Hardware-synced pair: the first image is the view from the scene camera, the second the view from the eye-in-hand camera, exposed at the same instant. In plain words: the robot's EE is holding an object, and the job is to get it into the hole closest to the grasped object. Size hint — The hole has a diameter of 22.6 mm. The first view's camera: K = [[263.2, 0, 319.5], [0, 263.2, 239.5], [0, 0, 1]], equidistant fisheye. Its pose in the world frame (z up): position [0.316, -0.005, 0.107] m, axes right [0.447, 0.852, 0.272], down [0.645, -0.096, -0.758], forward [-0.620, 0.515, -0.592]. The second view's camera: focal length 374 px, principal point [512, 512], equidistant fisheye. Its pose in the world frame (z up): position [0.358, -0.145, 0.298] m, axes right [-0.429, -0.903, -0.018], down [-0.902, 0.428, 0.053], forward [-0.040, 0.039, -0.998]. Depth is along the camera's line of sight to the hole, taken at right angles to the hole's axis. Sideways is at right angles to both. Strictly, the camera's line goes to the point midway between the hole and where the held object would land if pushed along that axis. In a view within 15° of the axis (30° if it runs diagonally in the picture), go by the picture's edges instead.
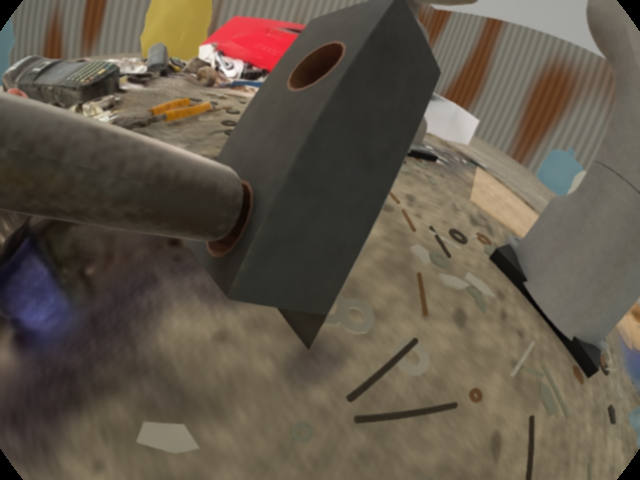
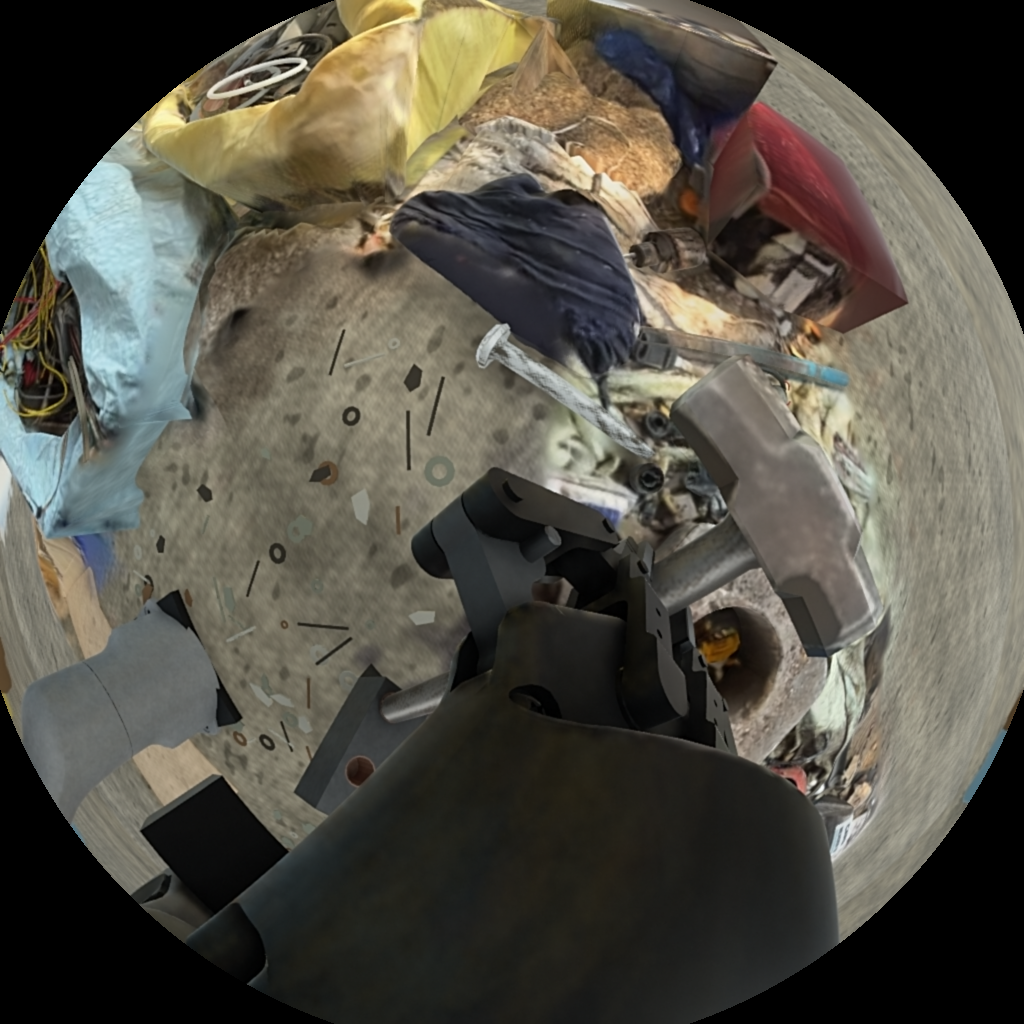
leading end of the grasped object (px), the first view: [220, 204]
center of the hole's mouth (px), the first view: [226, 217]
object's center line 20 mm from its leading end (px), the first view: [157, 188]
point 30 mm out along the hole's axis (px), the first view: [135, 177]
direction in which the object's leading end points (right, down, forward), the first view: [0.53, 0.11, 0.84]
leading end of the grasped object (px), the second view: [393, 709]
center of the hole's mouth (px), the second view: [393, 707]
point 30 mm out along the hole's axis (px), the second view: [416, 709]
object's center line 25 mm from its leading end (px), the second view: [409, 703]
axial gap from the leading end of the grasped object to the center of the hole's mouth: 4.9 mm
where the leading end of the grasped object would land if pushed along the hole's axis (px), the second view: [389, 708]
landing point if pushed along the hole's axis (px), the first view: [234, 210]
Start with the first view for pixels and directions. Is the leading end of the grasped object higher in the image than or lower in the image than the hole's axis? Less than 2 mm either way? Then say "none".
higher
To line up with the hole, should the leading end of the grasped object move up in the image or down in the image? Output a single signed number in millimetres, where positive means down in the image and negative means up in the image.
2.6
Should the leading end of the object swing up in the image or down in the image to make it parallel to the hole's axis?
down
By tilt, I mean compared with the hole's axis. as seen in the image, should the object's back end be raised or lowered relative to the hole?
it should be raised.
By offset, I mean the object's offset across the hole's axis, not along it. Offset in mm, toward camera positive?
2.7 mm
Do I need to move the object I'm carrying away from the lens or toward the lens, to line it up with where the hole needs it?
I need to move it away from the lens.
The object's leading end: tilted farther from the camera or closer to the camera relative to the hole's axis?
farther
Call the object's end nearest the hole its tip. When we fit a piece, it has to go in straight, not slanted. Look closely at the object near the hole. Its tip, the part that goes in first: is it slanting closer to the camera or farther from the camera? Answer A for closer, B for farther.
B
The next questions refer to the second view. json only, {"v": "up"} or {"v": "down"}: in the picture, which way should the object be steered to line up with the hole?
{"v": "up"}
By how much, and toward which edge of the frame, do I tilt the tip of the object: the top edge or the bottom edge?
11° toward the top edge
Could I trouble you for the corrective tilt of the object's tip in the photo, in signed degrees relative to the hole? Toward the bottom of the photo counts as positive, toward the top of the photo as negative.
-11°
